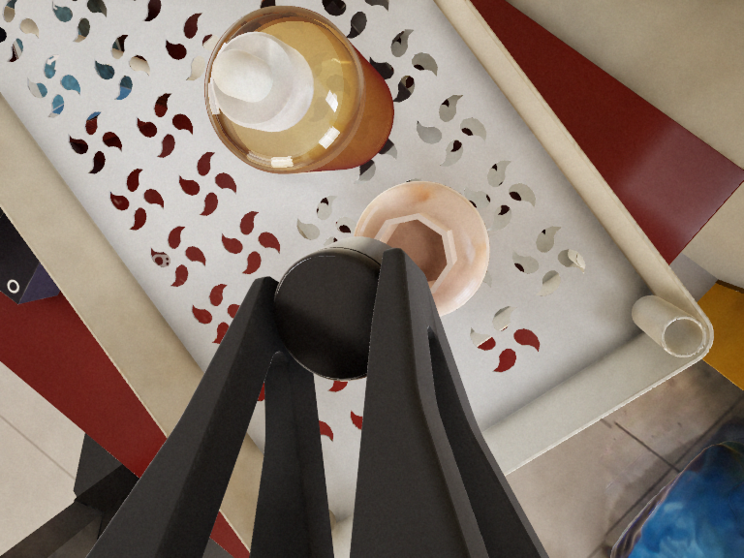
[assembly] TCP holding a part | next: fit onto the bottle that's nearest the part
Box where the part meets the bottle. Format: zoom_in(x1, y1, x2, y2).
zoom_in(270, 140, 530, 400)
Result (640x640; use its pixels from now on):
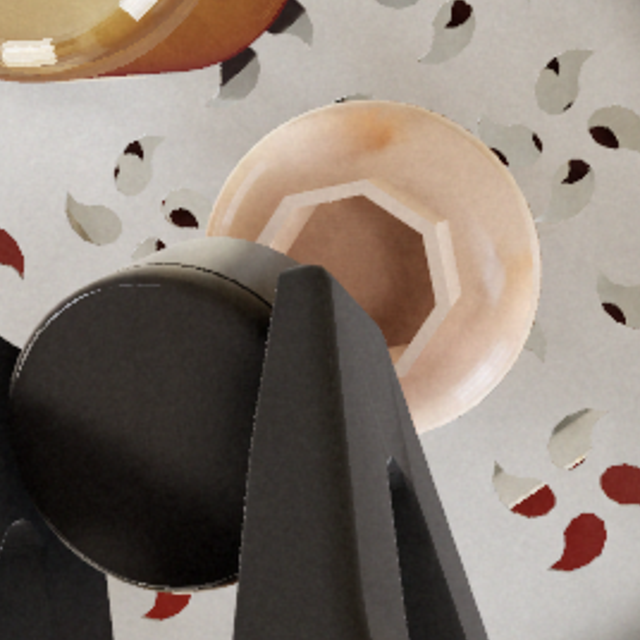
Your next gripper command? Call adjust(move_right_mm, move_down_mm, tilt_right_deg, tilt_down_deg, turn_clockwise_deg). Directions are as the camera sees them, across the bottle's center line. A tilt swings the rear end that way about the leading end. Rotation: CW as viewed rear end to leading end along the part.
adjust(8.1, -6.8, 7, -7, 0)
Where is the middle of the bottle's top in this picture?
(344, 286)
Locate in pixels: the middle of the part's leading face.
(227, 380)
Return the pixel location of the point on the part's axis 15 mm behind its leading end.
(164, 430)
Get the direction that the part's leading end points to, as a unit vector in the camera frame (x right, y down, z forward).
[0.32, -0.24, 0.92]
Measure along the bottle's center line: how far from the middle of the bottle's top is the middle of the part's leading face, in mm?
Unclear from nearly end-on: about 15 to 31 mm. A side view would help.
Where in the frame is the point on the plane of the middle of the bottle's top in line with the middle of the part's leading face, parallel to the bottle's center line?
(266, 350)
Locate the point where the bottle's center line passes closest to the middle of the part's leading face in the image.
(315, 307)
